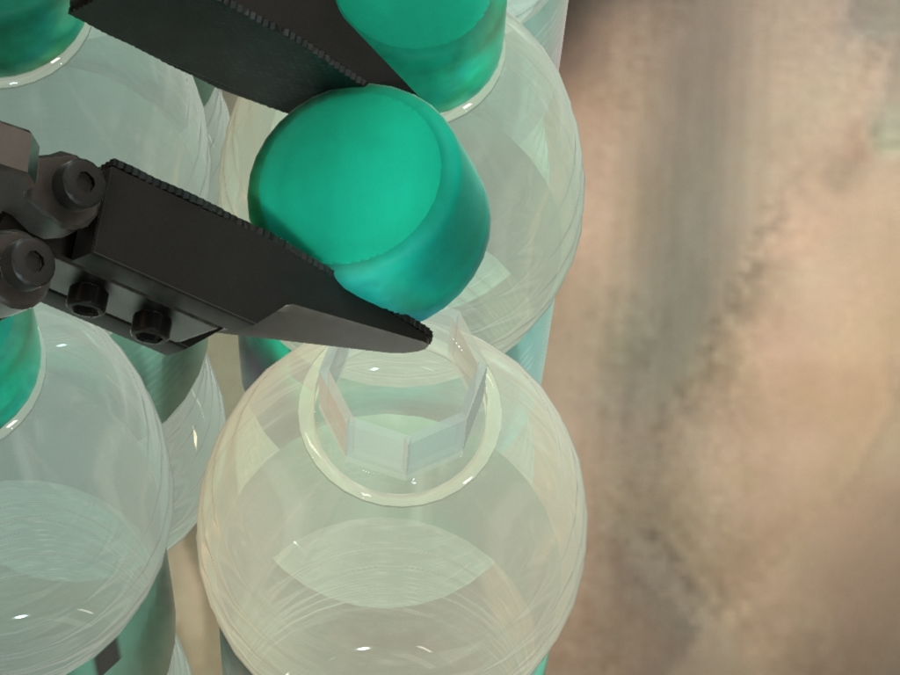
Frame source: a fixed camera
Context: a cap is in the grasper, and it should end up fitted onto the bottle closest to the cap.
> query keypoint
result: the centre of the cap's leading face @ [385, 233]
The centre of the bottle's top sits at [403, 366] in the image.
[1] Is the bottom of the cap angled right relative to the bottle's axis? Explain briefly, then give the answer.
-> Bottom at [385, 233]
10 mm back along its center line: [365, 202]
If it were straight, that would be at [387, 199]
The difference has a component of 21.5 px left
At about 7.29 px/mm, that's 21.5 / 7.29 = 2.9 mm
Its back end leans asin(2.9 / 10) = 17° that way, so its bottom points right
Answer: Yes
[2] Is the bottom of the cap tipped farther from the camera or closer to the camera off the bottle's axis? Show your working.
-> Bottom at [385, 233]
10 mm back along its center line: [365, 202]
If it were straight, that would be at [387, 199]
The difference has a component of 2.5 px closer to the camera
At about 6.45 px/mm, that's 2.5 / 6.45 = 0.4 mm
Its back end leans asin(0.4 / 10) = 2° that way, so its bottom points farther from the camera
Answer: Farther
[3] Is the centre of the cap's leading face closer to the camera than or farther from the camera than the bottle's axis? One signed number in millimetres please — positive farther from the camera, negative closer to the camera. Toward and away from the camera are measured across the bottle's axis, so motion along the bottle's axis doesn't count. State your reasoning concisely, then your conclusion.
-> Bottom at [385, 233], bottle at [403, 366]
Gap along the axis ≈ 37.0 mm
Pushed straight on, it lands at [379, 344]
Its miss has a component of 21.1 px farther from the camera
Scale that way ≈ 5.98 px/mm
Offset = 21.1 / 5.98 = 3.5 mm
Answer: +3.5
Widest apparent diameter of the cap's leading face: 219 px
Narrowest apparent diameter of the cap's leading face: 188 px
